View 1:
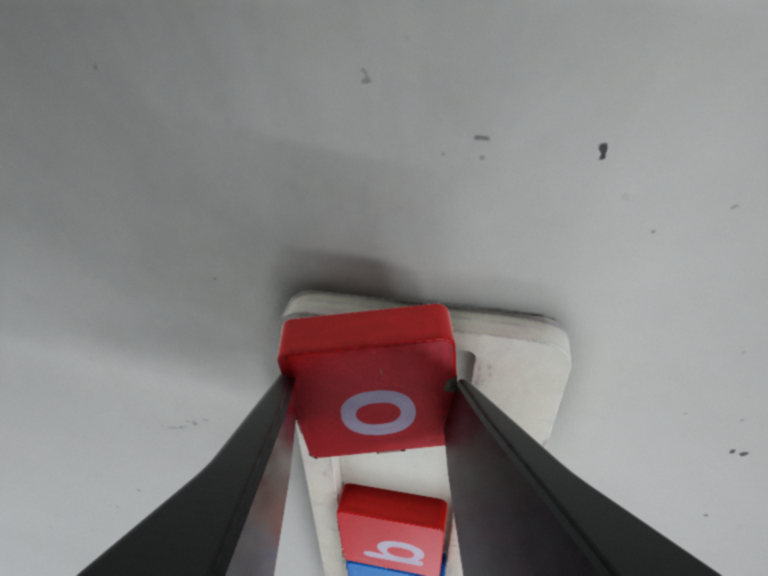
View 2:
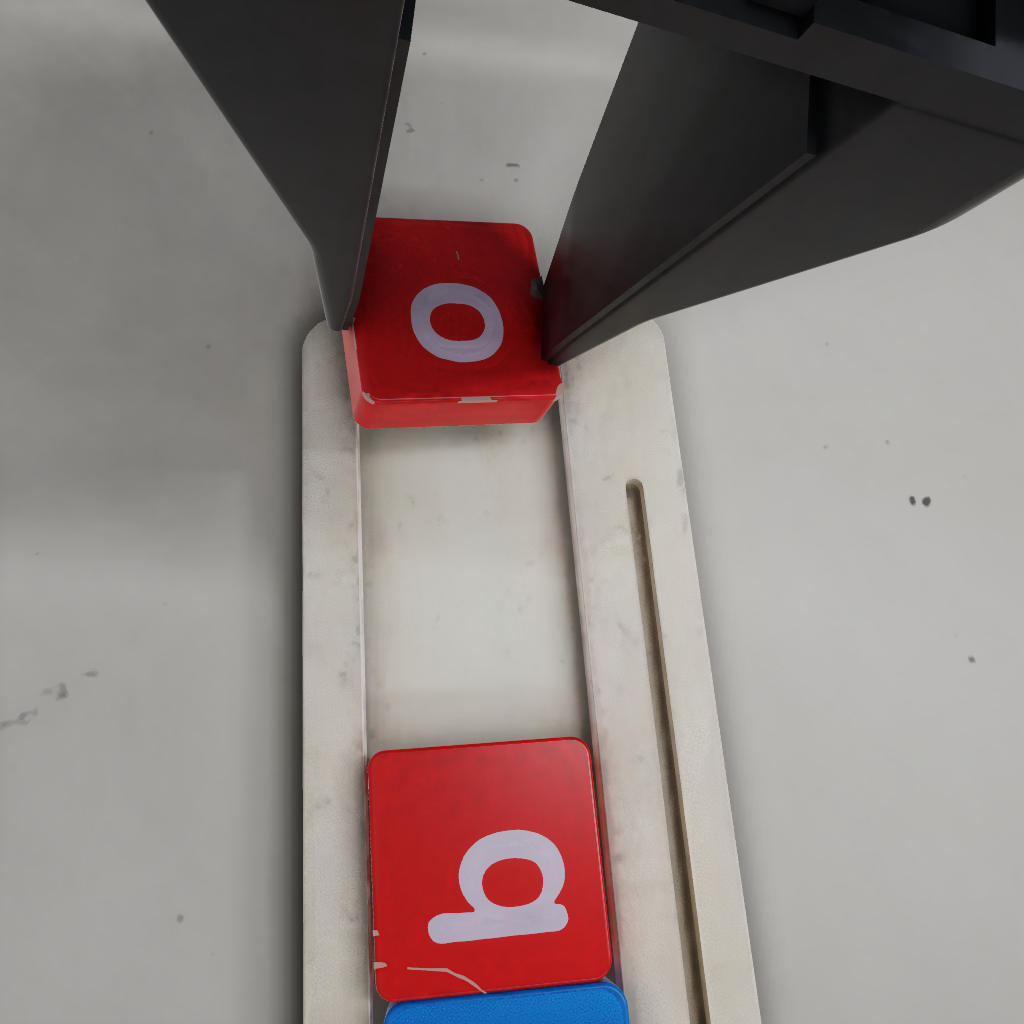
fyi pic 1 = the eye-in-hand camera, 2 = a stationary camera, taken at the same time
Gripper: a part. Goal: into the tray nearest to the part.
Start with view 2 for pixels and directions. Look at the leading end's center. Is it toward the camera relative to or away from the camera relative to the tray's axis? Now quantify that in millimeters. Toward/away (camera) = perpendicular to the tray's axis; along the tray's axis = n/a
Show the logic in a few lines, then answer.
View 2: leading end at (439, 337), tray at (469, 533)
View 1: leading end at (374, 368), tray at (394, 439)
Let g be the gap along the axis, d the offset away from view 2's camera, and s the offset to the right in view 2
s ≈ -6.3 mm
In view 2 it looks 31.0 mm out along the axis: 0.31 g + 0.95 d + 0.07 s = 31.0
In view 1 it looks -12.9 mm out along the axis: 0.83 g - 0.56 d - 0.01 s = -12.9
Solving: g = 5.5 mm, d = 31.3 mm
So: 31.3 mm away

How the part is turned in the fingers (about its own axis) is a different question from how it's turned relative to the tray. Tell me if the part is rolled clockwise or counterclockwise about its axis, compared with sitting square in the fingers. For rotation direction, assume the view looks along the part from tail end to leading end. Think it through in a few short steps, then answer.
Across its leading end, its midline runs from (342, 337) to (529, 337)
Square in the fingers, that would run from (341, 318) to (531, 355)
So it's rolled about 12° counterclockwise
So: counterclockwise

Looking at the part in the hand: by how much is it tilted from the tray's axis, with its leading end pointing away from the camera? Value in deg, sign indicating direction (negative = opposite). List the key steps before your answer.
Leading end at (439, 337)
10 mm back along its center line: (454, 304)
If it were straight, that would be at (439, 304)
The difference has a component of 1.7 px away from the camera
At about 5.73 px/mm, that's 1.7 / 5.73 = 0.3 mm
Its tail end leans asin(0.3 / 10) = 2° that way, so its leading end points toward the camera
So: -2

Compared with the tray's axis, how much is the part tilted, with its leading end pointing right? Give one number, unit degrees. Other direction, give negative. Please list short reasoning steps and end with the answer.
Leading end at (439, 337)
10 mm back along its center line: (454, 304)
If it were straight, that would be at (439, 304)
The difference has a component of 14.8 px right
At about 6.59 px/mm, that's 14.8 / 6.59 = 2.2 mm
Its tail end leans asin(2.2 / 10) = 13° that way, so its leading end points left
So: -13

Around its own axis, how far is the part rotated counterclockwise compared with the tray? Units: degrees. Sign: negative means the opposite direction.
6

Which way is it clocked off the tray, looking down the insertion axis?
Counterclockwise
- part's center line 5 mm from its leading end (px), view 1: (374, 387)
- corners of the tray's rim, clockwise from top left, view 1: (314, 330), (477, 352), (453, 520), (336, 499)
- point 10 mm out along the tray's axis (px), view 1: (386, 475)
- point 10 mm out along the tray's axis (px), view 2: (471, 512)
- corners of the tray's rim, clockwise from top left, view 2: (354, 340), (557, 335), (600, 751), (363, 768)
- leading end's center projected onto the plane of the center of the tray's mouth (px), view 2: (439, 353)
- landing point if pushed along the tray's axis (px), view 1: (379, 349)
